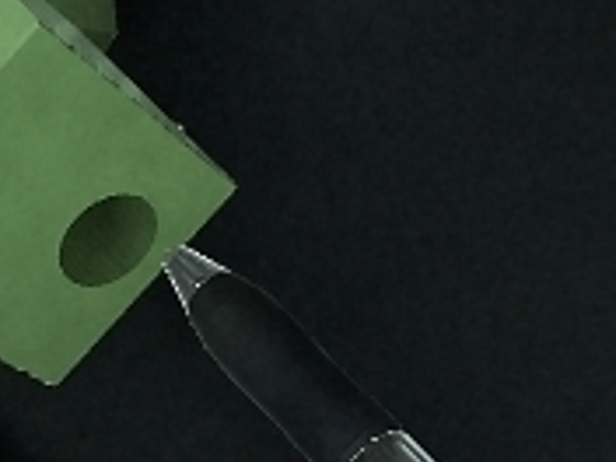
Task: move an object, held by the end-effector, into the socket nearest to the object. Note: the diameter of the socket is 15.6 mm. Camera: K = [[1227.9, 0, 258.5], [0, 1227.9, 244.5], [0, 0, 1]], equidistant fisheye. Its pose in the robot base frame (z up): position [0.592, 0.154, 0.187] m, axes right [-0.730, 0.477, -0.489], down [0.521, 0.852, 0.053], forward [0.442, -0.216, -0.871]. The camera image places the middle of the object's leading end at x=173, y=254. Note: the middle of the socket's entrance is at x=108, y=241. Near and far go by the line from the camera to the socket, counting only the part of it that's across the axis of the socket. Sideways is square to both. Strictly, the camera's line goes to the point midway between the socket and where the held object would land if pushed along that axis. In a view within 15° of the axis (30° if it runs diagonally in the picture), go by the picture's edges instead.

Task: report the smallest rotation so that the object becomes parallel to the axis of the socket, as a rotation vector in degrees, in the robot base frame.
[5, 2, 1]

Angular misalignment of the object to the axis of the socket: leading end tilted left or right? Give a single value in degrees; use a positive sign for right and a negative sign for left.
-1

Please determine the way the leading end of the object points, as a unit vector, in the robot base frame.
[0.37, -0.90, -0.21]

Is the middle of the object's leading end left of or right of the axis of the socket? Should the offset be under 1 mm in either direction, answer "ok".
right

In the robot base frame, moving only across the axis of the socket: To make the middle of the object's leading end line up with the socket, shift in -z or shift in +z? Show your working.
Move right ≈ -5.4 mm, along [-0.86, -0.22, -0.47]
Move away from the camera ≈ 4.6 mm, along [0.34, 0.44, -0.83]
z: -5.4 × -0.47 + 4.6 × -0.83 = -1.3 mm
=> -z

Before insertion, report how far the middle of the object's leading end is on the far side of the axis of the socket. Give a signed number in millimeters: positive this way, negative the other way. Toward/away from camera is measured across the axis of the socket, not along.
-4.6

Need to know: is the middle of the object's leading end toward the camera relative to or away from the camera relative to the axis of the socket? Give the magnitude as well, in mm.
toward, 4.6 mm

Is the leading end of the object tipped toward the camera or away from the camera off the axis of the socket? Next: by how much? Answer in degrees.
toward, 5 degrees
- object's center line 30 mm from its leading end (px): x=316, y=405
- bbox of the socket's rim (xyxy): [58, 194, 157, 286]
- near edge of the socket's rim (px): x=82, y=211
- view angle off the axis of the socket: 47 degrees
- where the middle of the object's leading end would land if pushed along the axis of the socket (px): x=123, y=198
